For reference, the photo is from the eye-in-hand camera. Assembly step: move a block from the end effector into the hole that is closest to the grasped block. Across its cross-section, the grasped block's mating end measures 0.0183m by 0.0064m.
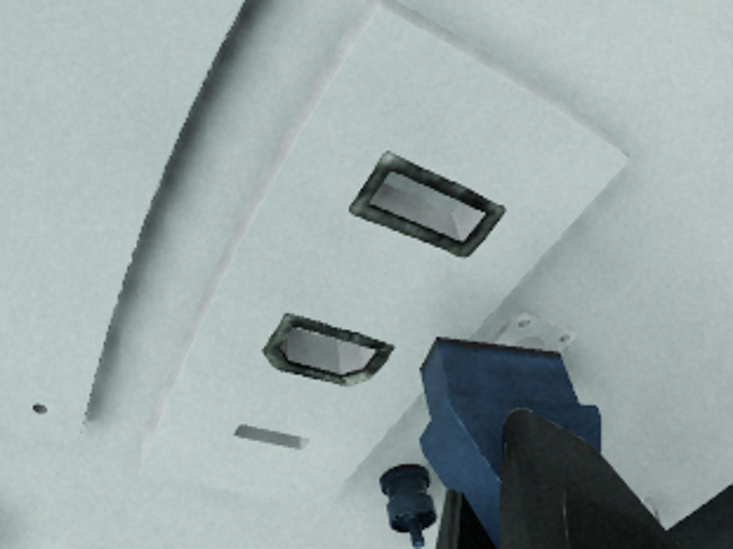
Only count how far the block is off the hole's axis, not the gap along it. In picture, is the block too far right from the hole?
Yes
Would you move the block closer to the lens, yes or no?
Yes
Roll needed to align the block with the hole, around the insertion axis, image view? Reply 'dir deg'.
cw 12
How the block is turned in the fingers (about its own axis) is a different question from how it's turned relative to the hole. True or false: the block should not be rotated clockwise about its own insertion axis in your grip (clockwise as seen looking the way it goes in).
False
